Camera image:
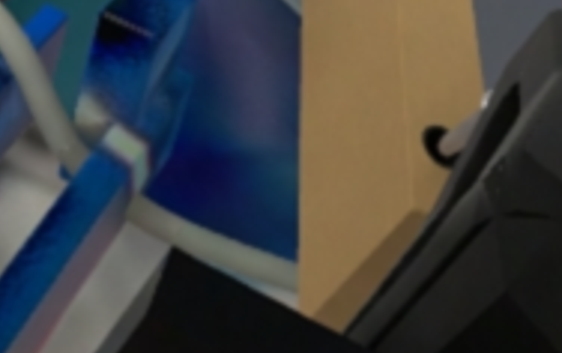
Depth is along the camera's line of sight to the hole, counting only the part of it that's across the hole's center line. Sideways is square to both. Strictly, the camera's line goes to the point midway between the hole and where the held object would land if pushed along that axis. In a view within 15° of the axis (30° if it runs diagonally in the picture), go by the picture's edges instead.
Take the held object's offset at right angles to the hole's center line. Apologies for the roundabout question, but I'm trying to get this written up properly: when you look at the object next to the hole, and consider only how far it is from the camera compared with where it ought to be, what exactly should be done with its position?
Move it farther from the camera
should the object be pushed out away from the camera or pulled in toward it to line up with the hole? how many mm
pushed out away from the camera, 3.1 mm
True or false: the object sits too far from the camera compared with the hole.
False
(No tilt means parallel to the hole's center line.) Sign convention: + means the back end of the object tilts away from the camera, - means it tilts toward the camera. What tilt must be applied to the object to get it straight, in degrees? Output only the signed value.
+12
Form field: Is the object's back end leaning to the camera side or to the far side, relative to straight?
The back end leans 12° to the camera side.
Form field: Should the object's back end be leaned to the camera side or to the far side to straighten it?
The back end should be leaned 12° to the far side.
